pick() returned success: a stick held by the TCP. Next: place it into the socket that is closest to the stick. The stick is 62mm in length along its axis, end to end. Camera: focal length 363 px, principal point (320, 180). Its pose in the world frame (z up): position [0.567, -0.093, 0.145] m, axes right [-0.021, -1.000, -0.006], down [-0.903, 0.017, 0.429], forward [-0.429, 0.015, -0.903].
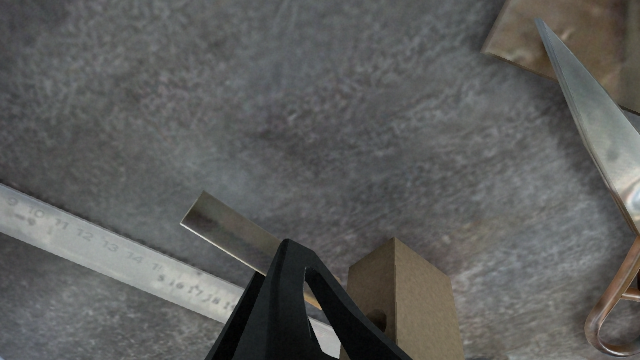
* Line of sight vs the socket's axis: 56°
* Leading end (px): (329, 293)
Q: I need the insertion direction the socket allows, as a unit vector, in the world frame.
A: [-0.65, -0.76, 0.00]
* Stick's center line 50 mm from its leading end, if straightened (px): (222, 224)
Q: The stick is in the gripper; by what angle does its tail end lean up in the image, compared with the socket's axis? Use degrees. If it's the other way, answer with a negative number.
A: -1
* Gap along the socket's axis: 17.8 mm
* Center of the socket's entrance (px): (371, 329)
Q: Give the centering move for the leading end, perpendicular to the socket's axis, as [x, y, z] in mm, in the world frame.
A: [2.4, -2.0, 9.2]
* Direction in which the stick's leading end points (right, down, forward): [0.78, 0.57, 0.27]
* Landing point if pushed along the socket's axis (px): (363, 315)
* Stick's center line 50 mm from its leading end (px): (221, 226)
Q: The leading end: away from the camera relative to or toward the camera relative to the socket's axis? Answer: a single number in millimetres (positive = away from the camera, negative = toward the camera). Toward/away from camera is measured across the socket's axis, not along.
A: 9.3
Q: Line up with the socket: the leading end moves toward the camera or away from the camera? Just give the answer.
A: Toward
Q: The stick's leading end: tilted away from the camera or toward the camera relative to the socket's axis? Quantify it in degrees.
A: 0°
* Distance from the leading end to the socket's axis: 9.7 mm
